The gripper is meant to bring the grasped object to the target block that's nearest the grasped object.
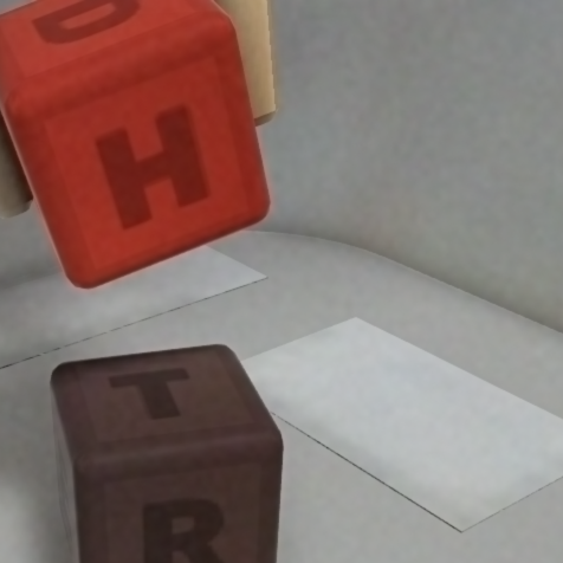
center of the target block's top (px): (160, 392)
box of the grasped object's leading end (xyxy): [39, 139, 275, 300]
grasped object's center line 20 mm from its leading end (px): (117, 105)
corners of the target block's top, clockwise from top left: (52, 358), (228, 338), (282, 431), (79, 457)
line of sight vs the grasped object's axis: 59°
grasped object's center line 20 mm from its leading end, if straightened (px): (146, 92)
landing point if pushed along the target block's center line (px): (152, 344)

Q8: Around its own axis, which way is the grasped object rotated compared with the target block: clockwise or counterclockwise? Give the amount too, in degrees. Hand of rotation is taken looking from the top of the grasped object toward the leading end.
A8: 3° counterclockwise

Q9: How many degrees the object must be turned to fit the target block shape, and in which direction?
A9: 3° clockwise

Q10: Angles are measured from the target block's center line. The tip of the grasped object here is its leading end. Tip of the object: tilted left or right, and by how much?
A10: Right by 13°

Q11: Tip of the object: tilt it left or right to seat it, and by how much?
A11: Left by 13°

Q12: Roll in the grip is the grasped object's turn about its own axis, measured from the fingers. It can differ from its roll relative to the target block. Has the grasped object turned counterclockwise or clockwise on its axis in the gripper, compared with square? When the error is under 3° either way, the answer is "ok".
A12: ok

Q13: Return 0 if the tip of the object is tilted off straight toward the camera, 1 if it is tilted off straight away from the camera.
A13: 1

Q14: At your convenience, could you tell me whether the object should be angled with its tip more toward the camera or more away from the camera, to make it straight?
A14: Toward

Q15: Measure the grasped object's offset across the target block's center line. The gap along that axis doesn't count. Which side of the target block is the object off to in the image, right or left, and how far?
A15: Left, 1.3 mm

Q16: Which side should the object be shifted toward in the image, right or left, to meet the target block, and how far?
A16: Right, 1.3 mm

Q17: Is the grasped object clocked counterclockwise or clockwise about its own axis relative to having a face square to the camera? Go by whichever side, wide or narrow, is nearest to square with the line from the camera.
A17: counterclockwise

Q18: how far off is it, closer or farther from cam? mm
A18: farther, 17.4 mm
